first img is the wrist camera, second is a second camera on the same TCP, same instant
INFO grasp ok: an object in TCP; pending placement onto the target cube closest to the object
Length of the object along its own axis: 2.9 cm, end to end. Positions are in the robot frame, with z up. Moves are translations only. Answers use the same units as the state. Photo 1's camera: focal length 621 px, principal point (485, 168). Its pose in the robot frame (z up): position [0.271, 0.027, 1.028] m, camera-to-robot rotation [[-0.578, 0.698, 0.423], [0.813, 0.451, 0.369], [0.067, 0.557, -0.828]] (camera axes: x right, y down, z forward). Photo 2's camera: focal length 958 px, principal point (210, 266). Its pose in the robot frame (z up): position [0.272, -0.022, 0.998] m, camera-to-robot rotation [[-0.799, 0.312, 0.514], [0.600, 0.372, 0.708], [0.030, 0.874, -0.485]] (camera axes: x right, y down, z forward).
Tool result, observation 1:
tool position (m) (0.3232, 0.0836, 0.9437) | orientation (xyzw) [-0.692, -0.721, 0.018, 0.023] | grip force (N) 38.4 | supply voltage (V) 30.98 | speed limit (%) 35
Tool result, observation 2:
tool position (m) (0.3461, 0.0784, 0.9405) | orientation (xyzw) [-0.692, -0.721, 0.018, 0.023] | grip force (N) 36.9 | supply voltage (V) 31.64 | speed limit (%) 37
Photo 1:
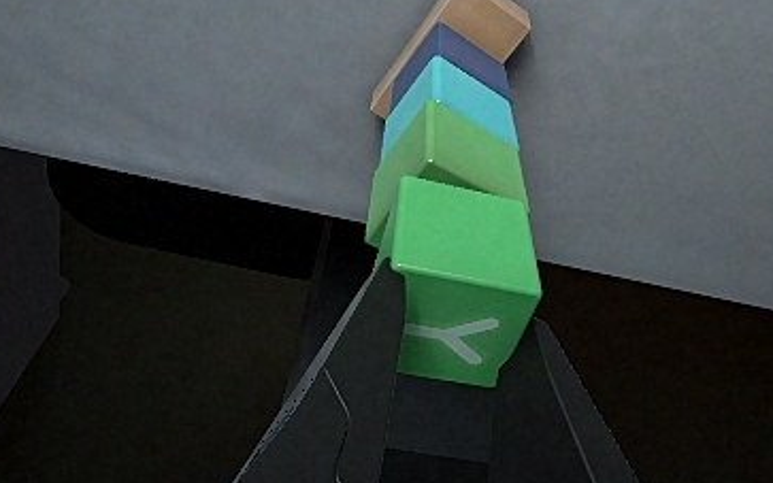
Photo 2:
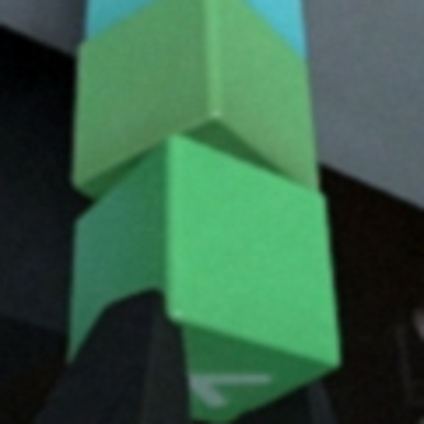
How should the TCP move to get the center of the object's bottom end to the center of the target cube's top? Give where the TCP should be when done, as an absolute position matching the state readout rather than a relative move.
(0.3459, 0.0781, 0.9384)
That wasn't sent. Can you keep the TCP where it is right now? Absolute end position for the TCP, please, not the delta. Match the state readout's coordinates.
(0.3461, 0.0784, 0.9405)
